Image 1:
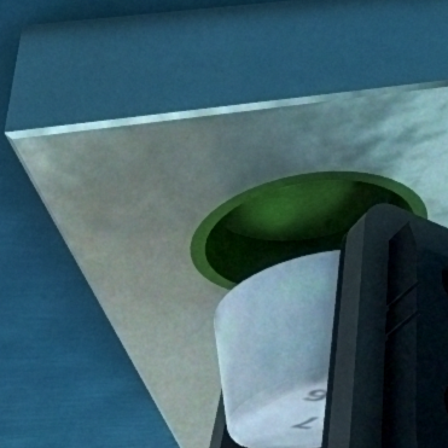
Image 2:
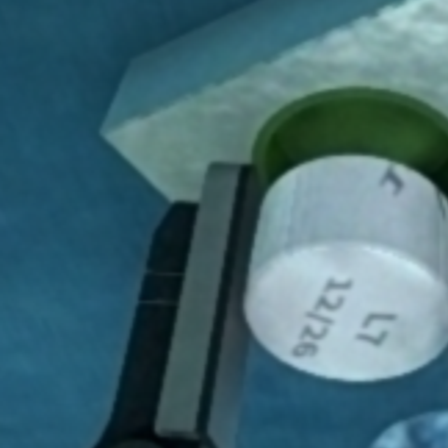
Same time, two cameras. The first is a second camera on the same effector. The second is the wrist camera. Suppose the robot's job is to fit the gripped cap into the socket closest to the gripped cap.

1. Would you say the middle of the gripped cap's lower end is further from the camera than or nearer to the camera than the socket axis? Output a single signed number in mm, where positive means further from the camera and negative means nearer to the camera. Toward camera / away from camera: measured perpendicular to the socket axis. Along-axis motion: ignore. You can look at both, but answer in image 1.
-0.4
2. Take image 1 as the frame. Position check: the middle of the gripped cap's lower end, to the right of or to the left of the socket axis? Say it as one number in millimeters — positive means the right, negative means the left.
-0.4
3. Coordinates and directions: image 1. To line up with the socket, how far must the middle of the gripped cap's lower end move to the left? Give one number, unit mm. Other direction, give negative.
-0.4
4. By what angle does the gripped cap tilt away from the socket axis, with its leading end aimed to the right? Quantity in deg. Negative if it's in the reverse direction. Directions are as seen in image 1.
-2
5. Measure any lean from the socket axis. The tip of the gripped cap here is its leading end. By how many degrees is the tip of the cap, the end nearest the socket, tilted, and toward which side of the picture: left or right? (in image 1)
2° to the left
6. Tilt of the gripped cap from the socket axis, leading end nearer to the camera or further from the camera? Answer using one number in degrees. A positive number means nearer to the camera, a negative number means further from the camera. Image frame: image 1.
+1
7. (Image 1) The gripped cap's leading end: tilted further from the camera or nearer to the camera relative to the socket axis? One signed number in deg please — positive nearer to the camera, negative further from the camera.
+1
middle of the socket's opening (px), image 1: (313, 240)
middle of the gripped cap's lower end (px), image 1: (319, 301)
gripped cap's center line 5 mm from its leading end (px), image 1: (324, 331)
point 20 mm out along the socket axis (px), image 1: (329, 356)
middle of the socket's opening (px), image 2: (362, 170)
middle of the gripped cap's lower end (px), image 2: (357, 225)
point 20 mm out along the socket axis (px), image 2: (354, 271)
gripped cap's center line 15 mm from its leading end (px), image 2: (349, 307)
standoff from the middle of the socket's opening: 11.1 mm
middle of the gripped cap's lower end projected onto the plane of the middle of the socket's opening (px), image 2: (361, 172)
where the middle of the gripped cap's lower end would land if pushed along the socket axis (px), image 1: (310, 239)
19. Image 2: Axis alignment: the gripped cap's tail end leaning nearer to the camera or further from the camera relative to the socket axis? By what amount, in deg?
nearer, 3°
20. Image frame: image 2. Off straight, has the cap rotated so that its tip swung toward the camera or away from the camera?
Away from the camera
